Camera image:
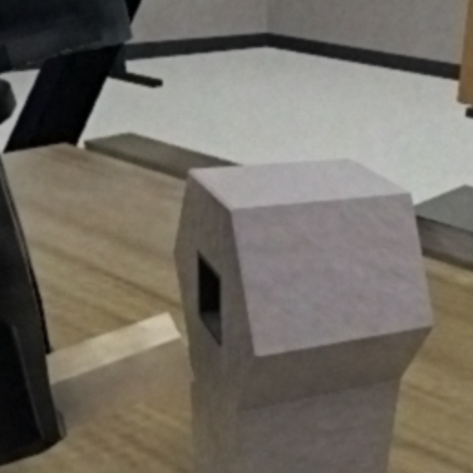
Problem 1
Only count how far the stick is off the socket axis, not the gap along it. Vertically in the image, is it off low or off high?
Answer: Low
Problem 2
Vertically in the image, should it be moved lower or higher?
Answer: Higher
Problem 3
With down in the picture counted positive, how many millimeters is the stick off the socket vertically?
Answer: 7.8 mm
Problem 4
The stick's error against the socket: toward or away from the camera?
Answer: Away
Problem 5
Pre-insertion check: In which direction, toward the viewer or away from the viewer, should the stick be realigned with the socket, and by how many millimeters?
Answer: Toward the viewer, 5.6 mm
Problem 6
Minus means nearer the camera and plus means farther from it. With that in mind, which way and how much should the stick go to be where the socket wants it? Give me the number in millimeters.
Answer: -5.6 mm
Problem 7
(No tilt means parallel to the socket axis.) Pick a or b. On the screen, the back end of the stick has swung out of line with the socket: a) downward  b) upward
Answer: a
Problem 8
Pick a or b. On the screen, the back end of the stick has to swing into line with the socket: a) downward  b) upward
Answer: b
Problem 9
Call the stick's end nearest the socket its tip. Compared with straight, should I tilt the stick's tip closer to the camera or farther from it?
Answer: Farther from the camera.
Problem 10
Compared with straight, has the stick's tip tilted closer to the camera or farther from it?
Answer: Closer to the camera.
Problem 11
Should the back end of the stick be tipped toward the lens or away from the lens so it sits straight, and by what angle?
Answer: Toward the lens, 9°
